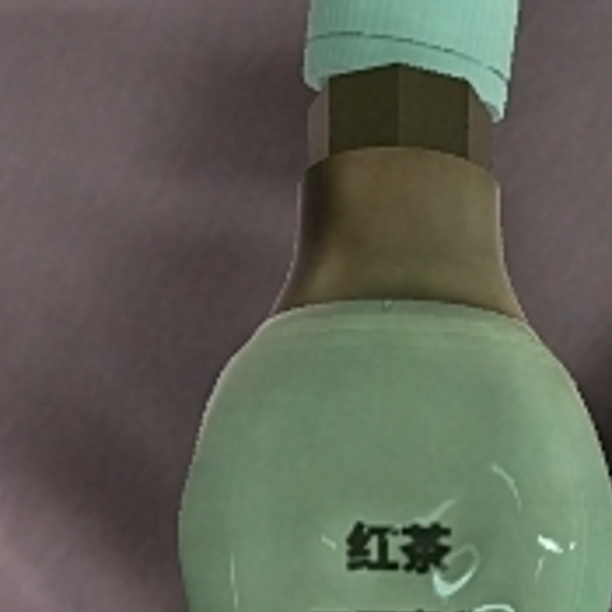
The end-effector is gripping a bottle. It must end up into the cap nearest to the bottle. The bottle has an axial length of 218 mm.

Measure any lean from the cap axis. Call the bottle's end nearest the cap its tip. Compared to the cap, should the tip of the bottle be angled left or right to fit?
Right.
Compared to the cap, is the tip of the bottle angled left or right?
Left.
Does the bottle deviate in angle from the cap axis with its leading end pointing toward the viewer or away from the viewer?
Away
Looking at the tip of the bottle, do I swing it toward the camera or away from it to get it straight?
Toward
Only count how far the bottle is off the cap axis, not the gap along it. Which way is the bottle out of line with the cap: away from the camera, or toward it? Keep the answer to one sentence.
It is out of line toward the camera.
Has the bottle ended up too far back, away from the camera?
No
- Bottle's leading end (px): (400, 112)
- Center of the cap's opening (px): (403, 99)
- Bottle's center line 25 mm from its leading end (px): (399, 298)
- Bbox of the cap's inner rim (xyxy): [317, 72, 489, 122]
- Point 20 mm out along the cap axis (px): (386, 241)
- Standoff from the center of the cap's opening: 5 mm
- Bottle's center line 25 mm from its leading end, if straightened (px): (377, 303)
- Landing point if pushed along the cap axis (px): (405, 73)
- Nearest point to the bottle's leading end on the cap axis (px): (399, 134)
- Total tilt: 17°
